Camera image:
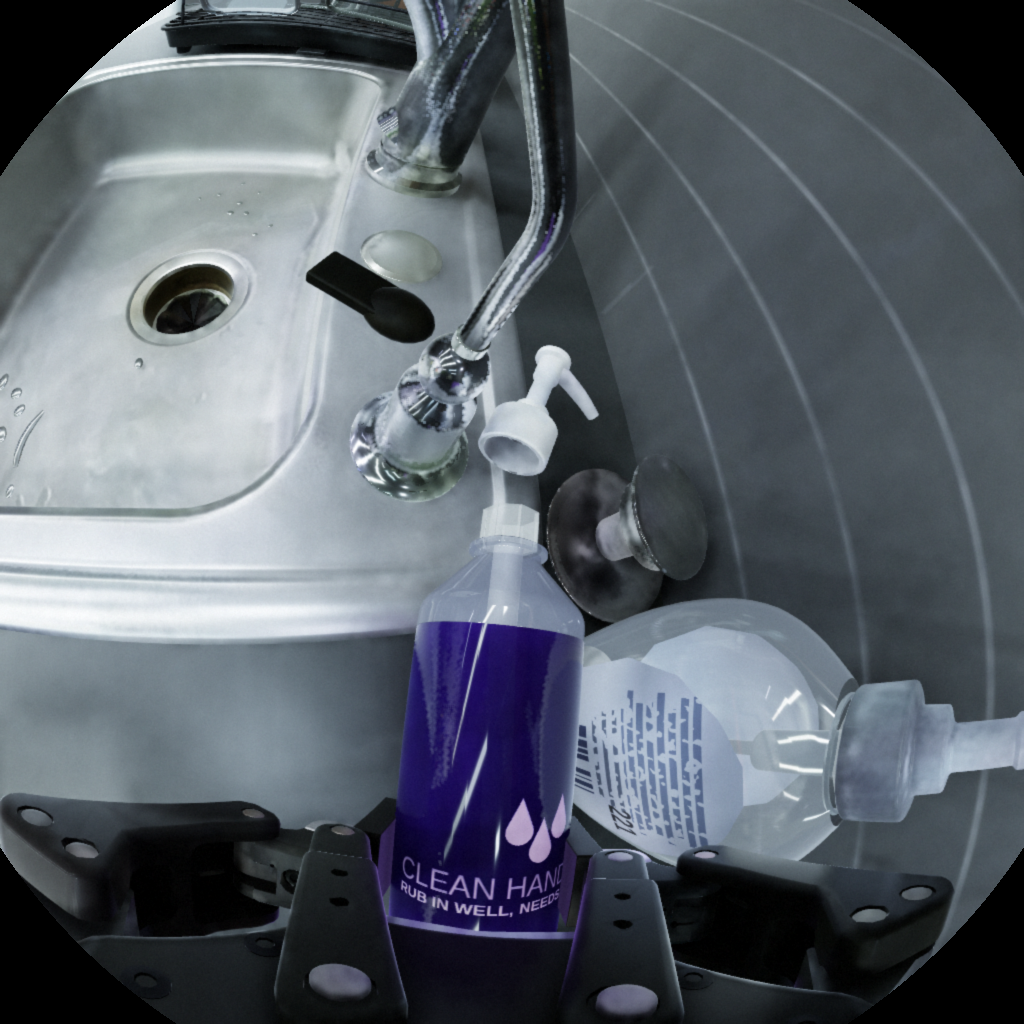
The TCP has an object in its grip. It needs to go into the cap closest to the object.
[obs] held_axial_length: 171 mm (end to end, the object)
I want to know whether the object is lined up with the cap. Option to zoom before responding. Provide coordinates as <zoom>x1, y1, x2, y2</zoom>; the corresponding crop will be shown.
<zoom>300, 380, 650, 730</zoom>
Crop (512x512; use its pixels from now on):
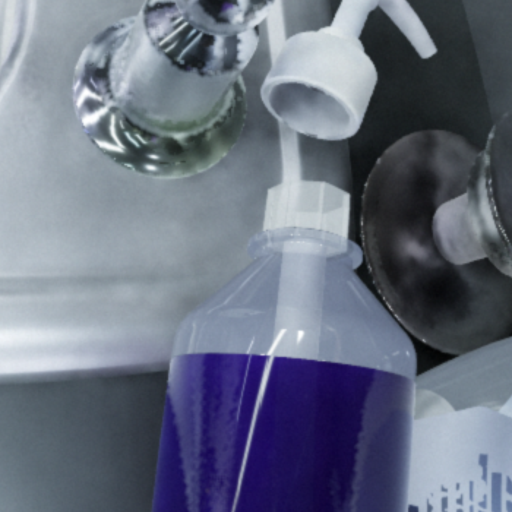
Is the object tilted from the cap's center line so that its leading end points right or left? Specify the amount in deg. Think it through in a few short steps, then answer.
Leading end at (309, 198)
50 mm back along its center line: (286, 436)
If it were straight, that would be at (218, 419)
The difference has a component of 68.6 px right
At about 5.22 px/mm, that's 68.6 / 5.22 = 13.1 mm
Its back end leans asin(13.1 / 50) = 15° that way, so its leading end points left
=> left, 15 deg
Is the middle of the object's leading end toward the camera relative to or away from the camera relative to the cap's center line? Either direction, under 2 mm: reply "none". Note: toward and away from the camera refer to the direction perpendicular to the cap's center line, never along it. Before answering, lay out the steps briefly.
Leading end at (309, 198), cap at (308, 110)
Gap along the axis ≈ 19.9 mm
Pushed straight in, it lands at (340, 125)
Its miss has a component of 1.0 px away from the camera
Scale that way ≈ 2.24 px/mm
Offset = 1.0 / 2.24 = 0.4 mm
=> none
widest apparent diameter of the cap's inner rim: 87 px
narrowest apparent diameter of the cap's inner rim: 45 px
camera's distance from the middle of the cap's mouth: 14.1 cm
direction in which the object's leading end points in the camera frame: [0.09, -0.90, 0.43]
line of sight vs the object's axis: 65 deg
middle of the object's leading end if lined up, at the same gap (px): (276, 183)
